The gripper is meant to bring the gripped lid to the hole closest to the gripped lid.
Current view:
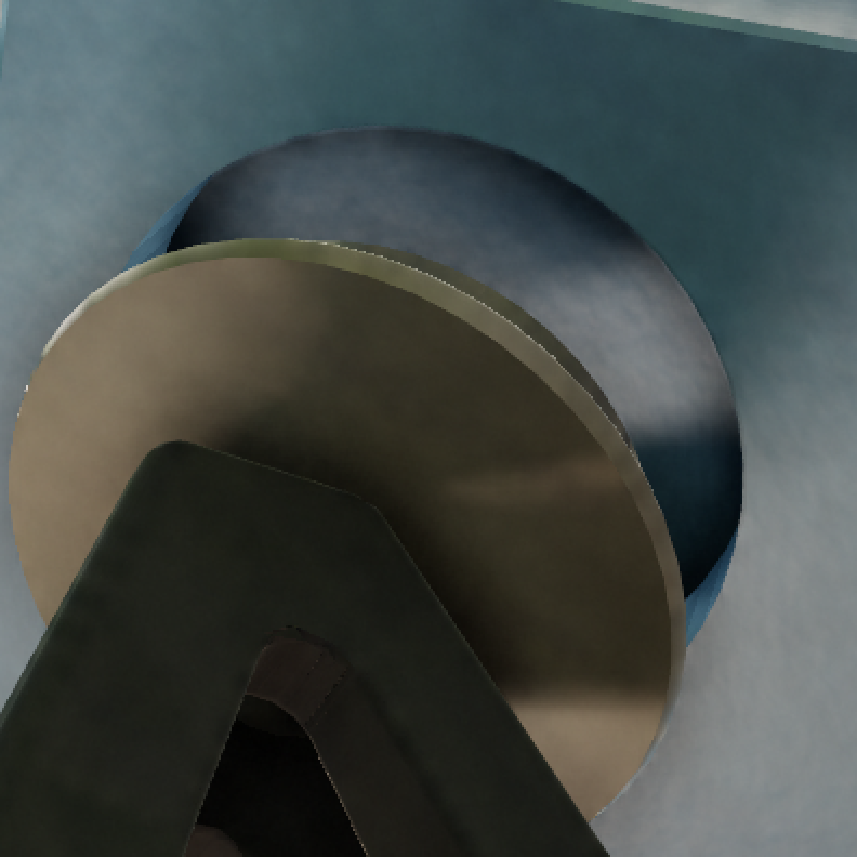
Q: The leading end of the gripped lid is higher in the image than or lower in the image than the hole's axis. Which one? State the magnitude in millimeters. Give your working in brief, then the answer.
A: Leading end at (383, 487), hole at (401, 452)
Gap along the axis ≈ 6.9 mm
Pushed straight in, it lands at (408, 450)
Its miss has a component of 2.6 px toward the top of the picture
Scale that way ≈ 13.94 px/mm
Offset = 2.6 / 13.94 = 0.2 mm
=> Higher, 0.2 mm
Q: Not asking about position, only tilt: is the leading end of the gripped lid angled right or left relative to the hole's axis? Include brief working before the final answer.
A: Leading end at (383, 487)
10 mm back along its center line: (325, 571)
If it were straight, that would be at (343, 547)
The difference has a component of 19.1 px left
At about 15.9 px/mm, that's 19.1 / 15.9 = 1.2 mm
Its back end leans asin(1.2 / 10) = 7° that way, so its leading end points right
=> Right
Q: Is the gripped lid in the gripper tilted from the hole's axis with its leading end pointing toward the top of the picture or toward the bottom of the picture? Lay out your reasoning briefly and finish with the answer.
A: Leading end at (383, 487)
10 mm back along its center line: (325, 571)
If it were straight, that would be at (343, 547)
The difference has a component of 28.0 px toward the bottom of the picture
At about 15.12 px/mm, that's 28.0 / 15.12 = 1.9 mm
Its back end leans asin(1.9 / 10) = 11° that way, so its leading end points toward the top of the picture
=> Up
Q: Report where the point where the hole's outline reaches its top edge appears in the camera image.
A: (408, 126)
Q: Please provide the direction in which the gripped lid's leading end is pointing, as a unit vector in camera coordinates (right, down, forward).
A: [0.42, -0.39, 0.82]
